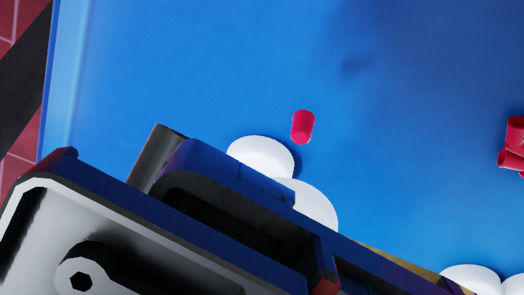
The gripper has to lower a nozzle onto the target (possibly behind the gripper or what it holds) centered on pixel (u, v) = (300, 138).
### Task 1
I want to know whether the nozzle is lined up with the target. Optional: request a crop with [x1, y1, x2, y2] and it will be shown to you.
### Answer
[170, 35, 430, 295]
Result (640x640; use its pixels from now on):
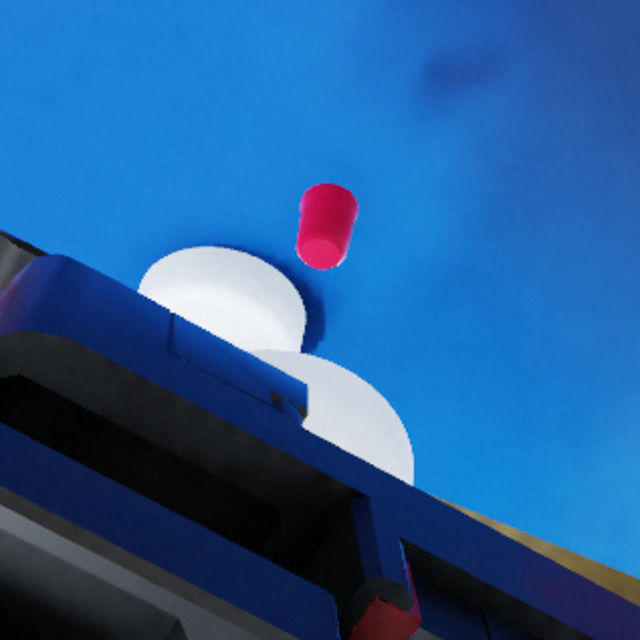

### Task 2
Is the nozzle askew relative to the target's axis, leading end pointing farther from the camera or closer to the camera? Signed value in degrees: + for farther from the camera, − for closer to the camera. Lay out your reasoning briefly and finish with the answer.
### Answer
Leading end at (278, 460)
10 mm back along its center line: (268, 514)
If it were straight, that would be at (265, 528)
The difference has a component of 12.1 px closer to the camera
At about 5.12 px/mm, that's 12.1 / 5.12 = 2.4 mm
Its tail end leans asin(2.4 / 10) = 14° that way, so its leading end points farther from the camera
=> 14

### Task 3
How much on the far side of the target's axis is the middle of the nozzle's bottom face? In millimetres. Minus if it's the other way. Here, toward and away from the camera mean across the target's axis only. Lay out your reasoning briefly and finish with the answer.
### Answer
Leading end at (278, 460), target at (320, 254)
Gap along the axis ≈ 38.7 mm
Pushed straight on, it lands at (320, 242)
Its miss has a component of 11.7 px closer to the camera
Scale that way ≈ 5.2 px/mm
Offset = 11.7 / 5.2 = 2.2 mm
=> -2.2

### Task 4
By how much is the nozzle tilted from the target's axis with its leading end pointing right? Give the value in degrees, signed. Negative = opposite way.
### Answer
0

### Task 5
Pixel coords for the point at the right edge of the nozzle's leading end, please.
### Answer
(411, 487)

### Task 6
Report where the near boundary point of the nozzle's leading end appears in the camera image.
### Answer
(299, 351)

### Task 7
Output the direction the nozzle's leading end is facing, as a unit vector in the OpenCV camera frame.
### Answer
[0.15, -0.51, 0.85]

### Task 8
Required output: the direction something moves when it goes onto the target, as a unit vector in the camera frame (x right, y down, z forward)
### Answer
[0.18, -0.69, 0.70]

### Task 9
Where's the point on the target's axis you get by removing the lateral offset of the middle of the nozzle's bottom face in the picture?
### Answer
(277, 472)
